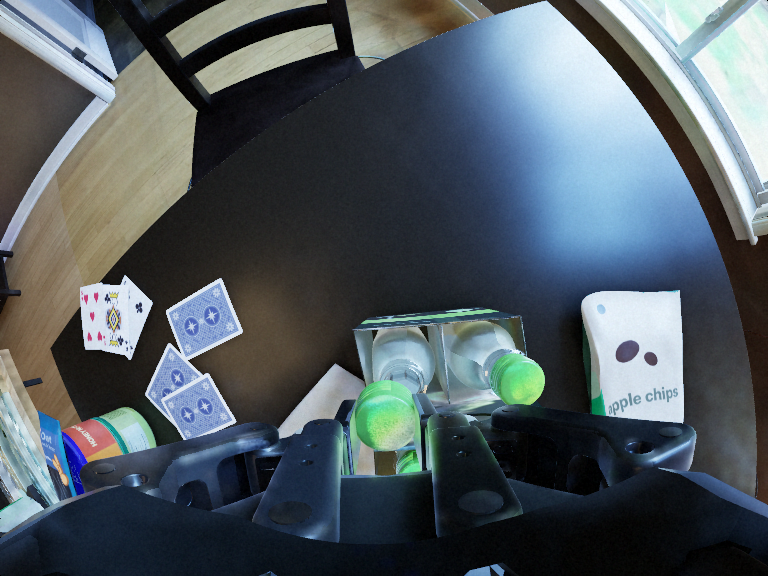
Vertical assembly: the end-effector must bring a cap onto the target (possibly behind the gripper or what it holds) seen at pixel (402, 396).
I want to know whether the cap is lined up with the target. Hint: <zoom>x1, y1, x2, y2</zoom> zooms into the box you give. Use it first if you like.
<zoom>320, 350, 450, 480</zoom>
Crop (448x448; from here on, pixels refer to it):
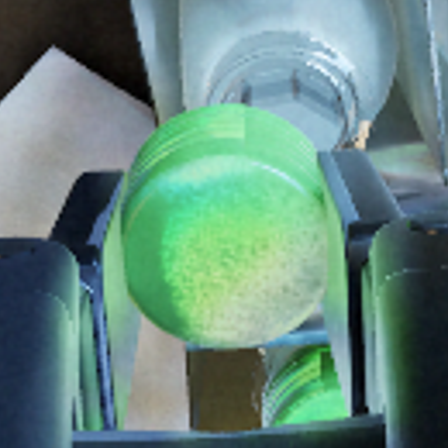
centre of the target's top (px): (284, 160)
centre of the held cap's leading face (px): (227, 198)
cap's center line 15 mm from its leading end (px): (225, 248)
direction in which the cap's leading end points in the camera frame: [0.02, -0.04, 1.00]
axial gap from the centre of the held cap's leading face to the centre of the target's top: 15.9 mm
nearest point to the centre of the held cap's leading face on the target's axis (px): (286, 199)
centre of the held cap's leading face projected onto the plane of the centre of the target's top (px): (231, 160)
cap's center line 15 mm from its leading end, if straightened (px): (223, 242)
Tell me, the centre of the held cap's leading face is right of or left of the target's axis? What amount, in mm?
left, 7.4 mm
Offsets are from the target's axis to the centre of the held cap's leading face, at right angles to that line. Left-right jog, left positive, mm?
-7.4 mm
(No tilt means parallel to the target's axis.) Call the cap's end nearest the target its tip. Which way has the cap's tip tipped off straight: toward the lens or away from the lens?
Toward the lens, by 3°.
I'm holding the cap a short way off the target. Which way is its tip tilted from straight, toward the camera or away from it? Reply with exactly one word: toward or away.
toward
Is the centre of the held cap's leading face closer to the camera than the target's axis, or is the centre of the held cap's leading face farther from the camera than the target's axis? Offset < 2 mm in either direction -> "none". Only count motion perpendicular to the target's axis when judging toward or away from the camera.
none
